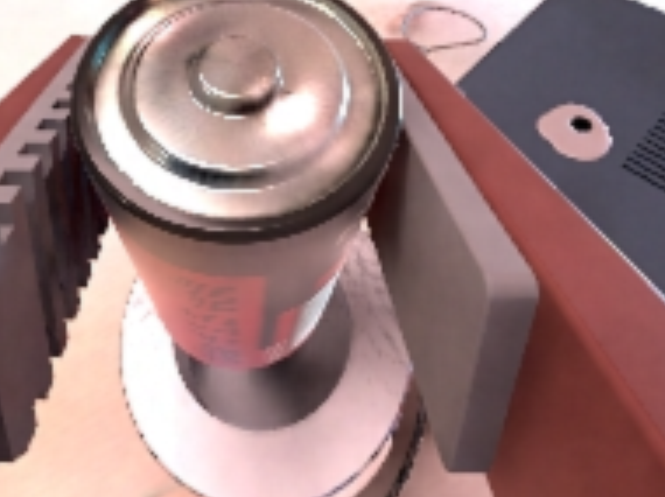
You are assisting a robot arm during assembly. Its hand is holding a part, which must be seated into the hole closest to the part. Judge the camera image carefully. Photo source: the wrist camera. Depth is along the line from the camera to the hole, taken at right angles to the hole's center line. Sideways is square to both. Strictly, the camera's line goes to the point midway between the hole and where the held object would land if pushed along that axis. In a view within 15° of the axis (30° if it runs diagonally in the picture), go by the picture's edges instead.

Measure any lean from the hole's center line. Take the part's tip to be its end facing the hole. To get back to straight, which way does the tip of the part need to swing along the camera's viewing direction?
Toward the camera
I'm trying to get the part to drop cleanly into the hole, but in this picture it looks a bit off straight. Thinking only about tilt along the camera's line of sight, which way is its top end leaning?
Toward the camera
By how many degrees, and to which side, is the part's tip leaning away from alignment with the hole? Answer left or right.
7 degrees, left
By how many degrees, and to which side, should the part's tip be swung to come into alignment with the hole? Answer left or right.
7 degrees, right
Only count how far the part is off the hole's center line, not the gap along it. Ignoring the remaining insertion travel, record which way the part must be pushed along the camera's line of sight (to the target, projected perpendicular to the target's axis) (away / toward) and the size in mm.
Toward, 5 mm
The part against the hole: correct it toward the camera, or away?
toward the camera
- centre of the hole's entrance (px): [259, 321]
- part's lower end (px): [239, 269]
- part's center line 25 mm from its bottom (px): [238, 212]
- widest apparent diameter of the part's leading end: 184 px
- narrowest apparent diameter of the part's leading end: 177 px
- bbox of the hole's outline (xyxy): [171, 233, 352, 430]
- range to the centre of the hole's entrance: 11.4 cm
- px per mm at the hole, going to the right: 5.4
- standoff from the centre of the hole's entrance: 13 mm
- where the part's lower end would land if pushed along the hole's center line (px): [250, 293]
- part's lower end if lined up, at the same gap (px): [248, 298]
